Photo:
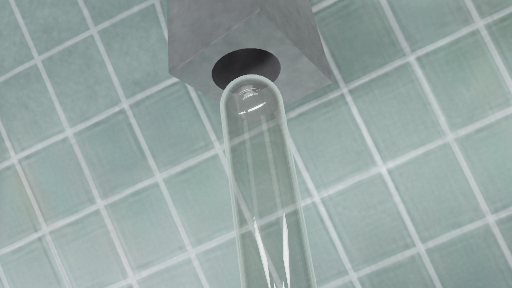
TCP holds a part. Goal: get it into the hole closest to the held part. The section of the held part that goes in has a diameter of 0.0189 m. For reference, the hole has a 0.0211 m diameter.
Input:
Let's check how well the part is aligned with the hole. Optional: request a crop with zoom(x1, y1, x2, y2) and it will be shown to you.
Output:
zoom(160, 0, 430, 270)
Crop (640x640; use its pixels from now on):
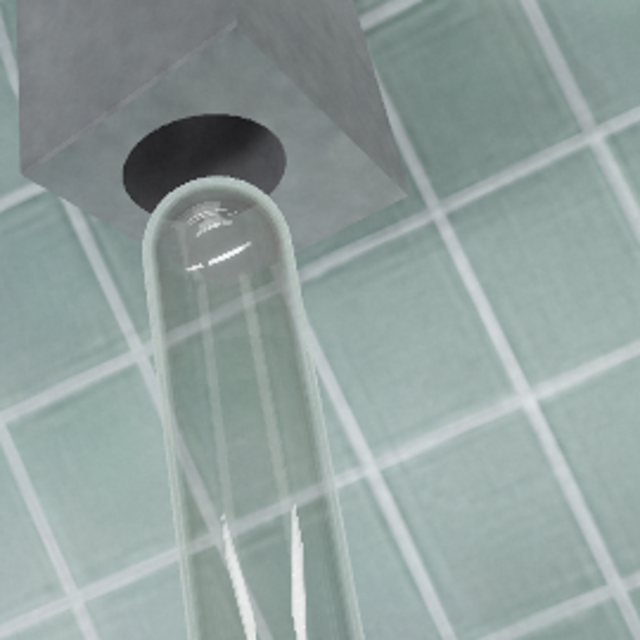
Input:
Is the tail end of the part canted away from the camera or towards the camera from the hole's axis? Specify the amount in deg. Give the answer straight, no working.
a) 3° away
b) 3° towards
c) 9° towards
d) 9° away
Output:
d
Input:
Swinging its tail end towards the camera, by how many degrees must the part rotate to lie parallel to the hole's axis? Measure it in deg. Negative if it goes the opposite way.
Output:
+9
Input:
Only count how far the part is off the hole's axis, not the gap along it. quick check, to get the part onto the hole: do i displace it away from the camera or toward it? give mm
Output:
toward the camera, 2.2 mm
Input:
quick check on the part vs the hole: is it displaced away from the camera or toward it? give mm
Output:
away from the camera, 2.2 mm
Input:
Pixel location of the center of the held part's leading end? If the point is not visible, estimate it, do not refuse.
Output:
[207, 186]
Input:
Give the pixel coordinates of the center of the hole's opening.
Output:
[205, 172]
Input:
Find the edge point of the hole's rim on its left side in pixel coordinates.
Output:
[123, 185]
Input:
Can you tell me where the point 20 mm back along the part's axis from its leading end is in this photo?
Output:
[229, 330]
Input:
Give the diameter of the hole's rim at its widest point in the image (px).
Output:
164
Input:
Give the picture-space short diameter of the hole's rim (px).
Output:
106
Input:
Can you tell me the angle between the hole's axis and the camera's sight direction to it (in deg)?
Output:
51
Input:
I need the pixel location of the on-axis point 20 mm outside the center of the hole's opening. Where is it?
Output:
[225, 306]
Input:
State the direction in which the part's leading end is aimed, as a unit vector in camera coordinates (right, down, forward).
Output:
[-0.14, -0.94, 0.31]
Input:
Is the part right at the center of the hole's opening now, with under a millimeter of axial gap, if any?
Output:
yes
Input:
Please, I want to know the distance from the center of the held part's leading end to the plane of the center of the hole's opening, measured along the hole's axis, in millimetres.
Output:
0.6
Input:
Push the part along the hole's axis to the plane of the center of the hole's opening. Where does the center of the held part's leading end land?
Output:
[206, 183]
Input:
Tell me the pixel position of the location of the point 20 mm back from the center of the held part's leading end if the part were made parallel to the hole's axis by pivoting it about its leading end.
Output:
[227, 319]
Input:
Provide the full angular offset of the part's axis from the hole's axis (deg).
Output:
9
